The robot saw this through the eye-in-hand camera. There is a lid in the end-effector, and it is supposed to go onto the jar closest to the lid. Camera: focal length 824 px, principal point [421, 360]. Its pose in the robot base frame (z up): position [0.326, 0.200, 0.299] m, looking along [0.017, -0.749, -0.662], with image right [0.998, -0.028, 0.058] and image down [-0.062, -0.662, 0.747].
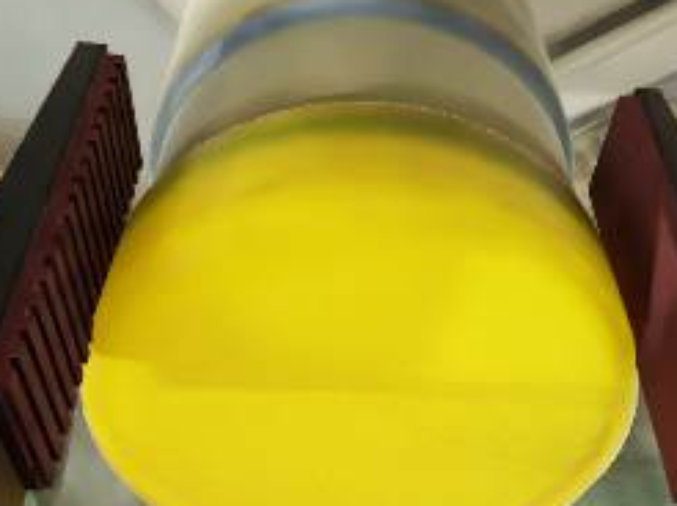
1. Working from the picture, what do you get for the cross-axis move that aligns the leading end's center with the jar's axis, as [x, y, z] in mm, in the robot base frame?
[0.5, 1.2, 0.0]
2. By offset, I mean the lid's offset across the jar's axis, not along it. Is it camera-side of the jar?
No.
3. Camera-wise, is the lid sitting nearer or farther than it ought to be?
farther
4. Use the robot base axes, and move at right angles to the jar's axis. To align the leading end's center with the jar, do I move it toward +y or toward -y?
+y
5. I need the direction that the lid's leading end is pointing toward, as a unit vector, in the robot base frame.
[0.01, -0.05, -1.00]
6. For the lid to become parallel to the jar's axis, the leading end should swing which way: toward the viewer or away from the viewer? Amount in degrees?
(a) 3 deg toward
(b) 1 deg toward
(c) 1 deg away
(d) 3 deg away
a
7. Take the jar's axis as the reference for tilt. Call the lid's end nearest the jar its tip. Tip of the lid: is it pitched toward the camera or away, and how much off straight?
Away, 3°
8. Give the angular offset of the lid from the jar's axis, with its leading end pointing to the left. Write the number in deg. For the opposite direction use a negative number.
-1
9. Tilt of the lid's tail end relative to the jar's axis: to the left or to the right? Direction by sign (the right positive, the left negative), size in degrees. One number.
-1
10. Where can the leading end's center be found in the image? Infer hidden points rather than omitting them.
[365, 324]
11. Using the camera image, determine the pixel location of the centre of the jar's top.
[367, 287]
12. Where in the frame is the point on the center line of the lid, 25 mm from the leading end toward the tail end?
[365, 426]
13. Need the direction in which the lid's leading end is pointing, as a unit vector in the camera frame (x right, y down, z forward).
[-0.05, -0.71, 0.70]
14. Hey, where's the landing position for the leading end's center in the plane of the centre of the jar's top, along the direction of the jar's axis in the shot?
[365, 292]
